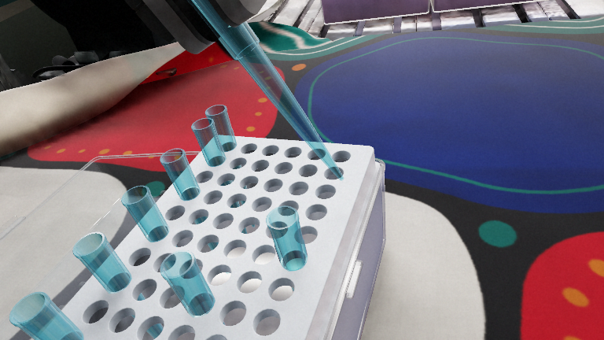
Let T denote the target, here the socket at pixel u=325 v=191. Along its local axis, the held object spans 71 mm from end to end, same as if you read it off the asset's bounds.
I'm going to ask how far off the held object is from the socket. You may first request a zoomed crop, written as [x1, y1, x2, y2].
[270, 110, 400, 240]
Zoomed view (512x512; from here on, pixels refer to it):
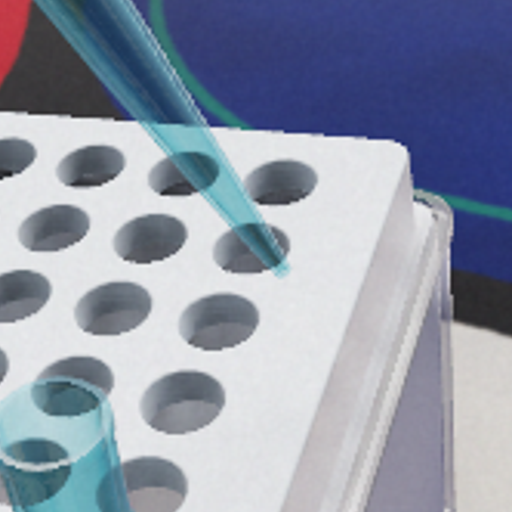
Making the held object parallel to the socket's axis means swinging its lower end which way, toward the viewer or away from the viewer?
away
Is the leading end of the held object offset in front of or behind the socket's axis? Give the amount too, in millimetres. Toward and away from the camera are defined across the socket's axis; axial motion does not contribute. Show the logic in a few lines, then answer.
Lower end at [284, 272], socket at [218, 320]
Gap along the axis ≈ 9.2 mm
Pushed straight in, it lands at [295, 351]
Its miss has a component of 41.7 px toward the viewer
Scale that way ≈ 7.48 px/mm
Offset = 41.7 / 7.48 = 5.6 mm
Answer: 5.6 mm in front
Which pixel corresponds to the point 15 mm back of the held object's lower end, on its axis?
[191, 146]
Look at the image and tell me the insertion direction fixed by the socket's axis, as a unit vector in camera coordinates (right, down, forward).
[0.17, 0.77, 0.61]
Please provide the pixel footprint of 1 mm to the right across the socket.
10.8
